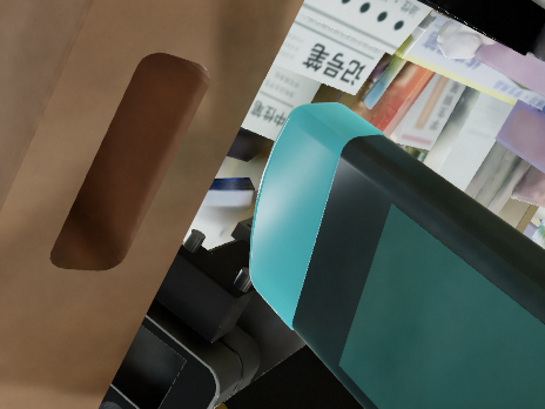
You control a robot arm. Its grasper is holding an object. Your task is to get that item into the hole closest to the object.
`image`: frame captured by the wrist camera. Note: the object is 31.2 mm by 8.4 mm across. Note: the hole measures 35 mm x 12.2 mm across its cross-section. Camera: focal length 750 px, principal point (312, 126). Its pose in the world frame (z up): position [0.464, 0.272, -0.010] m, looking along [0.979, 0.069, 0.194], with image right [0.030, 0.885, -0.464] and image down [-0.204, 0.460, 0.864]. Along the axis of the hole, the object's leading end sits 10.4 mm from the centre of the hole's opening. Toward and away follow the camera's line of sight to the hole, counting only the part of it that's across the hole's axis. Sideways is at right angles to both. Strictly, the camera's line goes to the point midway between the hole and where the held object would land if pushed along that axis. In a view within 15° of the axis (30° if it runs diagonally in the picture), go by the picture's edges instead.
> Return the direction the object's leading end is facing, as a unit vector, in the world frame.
[0.74, -0.68, 0.01]
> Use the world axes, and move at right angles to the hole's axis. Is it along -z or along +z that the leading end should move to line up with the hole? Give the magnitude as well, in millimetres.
6.8 mm +z
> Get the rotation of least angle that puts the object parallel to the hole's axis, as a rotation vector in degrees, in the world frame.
[1, 1, -1]
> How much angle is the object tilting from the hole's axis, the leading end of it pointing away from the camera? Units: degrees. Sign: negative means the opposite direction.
1
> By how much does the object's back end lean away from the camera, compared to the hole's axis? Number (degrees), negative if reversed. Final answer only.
-1
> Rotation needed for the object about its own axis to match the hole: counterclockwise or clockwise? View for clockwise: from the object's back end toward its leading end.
Clockwise
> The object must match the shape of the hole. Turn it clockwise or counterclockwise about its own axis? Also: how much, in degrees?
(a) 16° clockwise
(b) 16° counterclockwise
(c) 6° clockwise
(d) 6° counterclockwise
a
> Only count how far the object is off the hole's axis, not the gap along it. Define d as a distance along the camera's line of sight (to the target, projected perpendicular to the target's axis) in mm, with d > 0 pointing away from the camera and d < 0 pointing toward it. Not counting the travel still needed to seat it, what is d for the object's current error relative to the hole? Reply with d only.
12.3
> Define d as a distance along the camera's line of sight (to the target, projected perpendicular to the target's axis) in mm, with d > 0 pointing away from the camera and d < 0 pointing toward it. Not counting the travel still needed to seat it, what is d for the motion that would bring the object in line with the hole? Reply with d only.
-12.3
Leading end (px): (277, 182)
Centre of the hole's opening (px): (130, 167)
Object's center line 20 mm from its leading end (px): (362, 259)
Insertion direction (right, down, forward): [-0.58, -0.46, 0.67]
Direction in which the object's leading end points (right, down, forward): [-0.58, -0.45, 0.68]
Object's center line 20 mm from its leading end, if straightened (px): (363, 261)
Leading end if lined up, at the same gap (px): (164, 207)
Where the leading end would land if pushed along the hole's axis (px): (240, 147)
